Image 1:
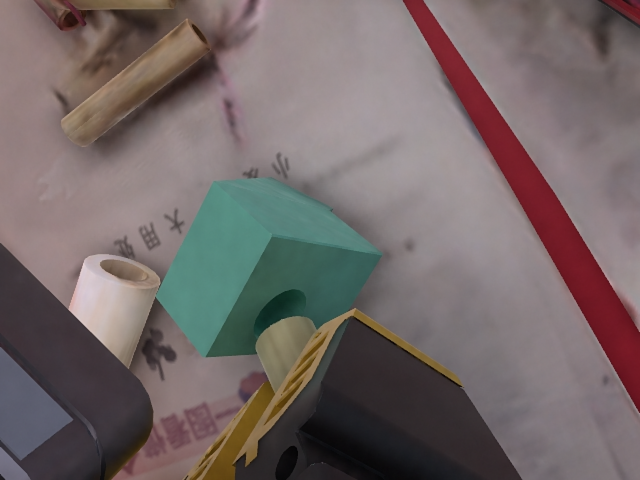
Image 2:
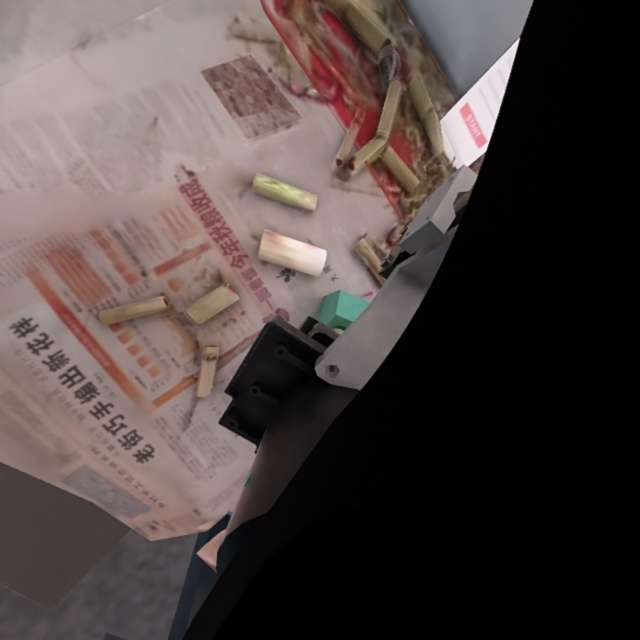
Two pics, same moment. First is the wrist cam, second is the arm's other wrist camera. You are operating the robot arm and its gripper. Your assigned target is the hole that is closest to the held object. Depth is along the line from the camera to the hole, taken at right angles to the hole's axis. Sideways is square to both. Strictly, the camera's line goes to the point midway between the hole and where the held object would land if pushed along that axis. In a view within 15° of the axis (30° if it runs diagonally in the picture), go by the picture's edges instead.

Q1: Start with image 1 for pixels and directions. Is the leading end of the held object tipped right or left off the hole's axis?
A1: right
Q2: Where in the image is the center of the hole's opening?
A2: (280, 315)
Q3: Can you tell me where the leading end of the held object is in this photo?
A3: (284, 335)
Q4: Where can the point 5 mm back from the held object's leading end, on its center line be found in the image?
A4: (290, 348)
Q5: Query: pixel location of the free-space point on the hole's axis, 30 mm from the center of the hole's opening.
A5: (343, 381)
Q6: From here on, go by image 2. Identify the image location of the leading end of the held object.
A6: (338, 335)
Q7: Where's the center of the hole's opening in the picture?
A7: (340, 331)
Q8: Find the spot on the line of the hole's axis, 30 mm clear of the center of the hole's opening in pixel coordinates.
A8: (336, 360)
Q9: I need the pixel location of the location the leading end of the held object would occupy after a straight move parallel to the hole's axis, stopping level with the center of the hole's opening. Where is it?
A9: (338, 330)
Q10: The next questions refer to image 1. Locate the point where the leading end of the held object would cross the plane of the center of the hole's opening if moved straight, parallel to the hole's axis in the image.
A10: (272, 322)
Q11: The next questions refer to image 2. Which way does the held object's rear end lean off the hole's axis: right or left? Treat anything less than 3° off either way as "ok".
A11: left
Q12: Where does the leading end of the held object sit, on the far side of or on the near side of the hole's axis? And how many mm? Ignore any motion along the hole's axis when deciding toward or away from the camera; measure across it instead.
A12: near side, 2.8 mm
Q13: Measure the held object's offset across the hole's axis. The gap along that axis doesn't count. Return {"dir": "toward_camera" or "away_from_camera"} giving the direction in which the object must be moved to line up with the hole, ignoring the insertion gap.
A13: {"dir": "away_from_camera"}
